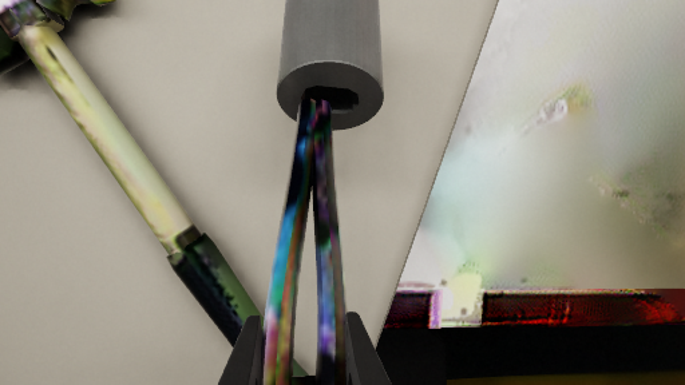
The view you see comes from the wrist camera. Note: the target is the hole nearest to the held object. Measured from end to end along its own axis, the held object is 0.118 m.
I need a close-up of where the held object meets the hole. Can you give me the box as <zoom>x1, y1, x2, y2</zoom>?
<zoom>210, 50, 440, 280</zoom>
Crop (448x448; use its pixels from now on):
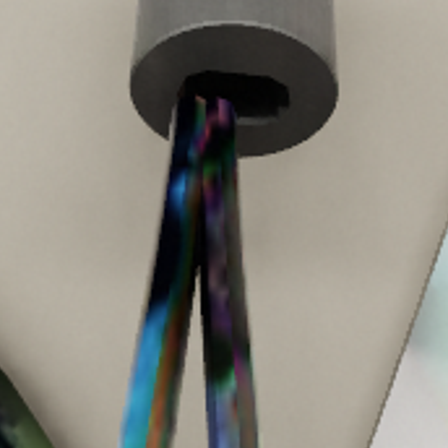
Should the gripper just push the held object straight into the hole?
No. Tilt the held object's back end 6° closer to the camera, pivoting on its leading end. Move the held object 5 mm right and 2 mm closer to the camera. Then guide it straight in.
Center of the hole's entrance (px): (234, 99)
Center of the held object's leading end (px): (204, 111)
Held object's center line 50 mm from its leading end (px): (193, 377)
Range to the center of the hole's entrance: 13.9 cm
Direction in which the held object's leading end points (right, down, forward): [0.01, -0.94, 0.33]
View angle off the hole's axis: 51°
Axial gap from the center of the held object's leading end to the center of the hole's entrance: 2 mm
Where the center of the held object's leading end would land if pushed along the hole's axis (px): (204, 103)
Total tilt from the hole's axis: 6°
